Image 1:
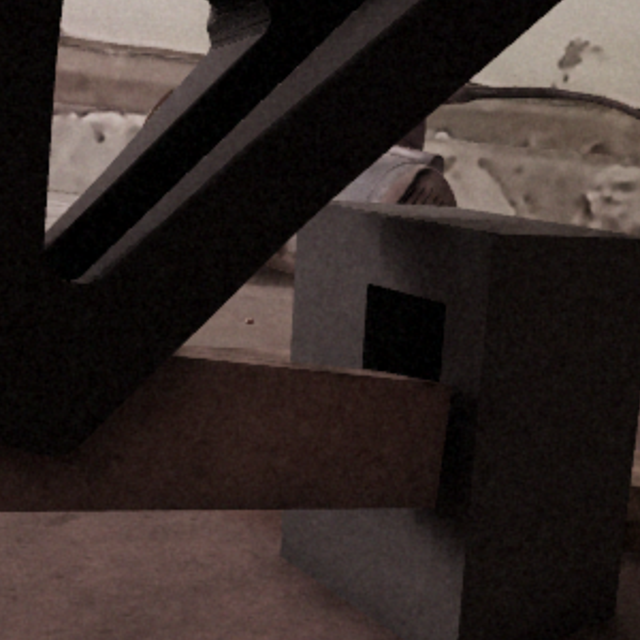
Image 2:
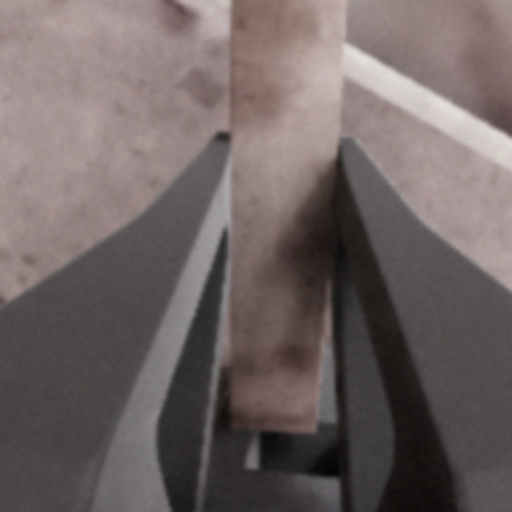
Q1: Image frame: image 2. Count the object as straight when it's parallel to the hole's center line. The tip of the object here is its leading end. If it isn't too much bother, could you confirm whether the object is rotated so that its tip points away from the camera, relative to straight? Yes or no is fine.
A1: Yes

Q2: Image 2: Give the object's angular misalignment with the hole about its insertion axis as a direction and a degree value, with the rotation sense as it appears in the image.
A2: anticlockwise 5.9 deg

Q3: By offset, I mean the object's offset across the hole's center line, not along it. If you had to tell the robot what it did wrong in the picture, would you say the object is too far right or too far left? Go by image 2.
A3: I'd say it's too far left.

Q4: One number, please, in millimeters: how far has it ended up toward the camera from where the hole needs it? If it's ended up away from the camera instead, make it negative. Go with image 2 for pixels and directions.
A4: -10 mm

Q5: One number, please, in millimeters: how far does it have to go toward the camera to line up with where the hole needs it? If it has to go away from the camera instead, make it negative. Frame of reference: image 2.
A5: +10 mm
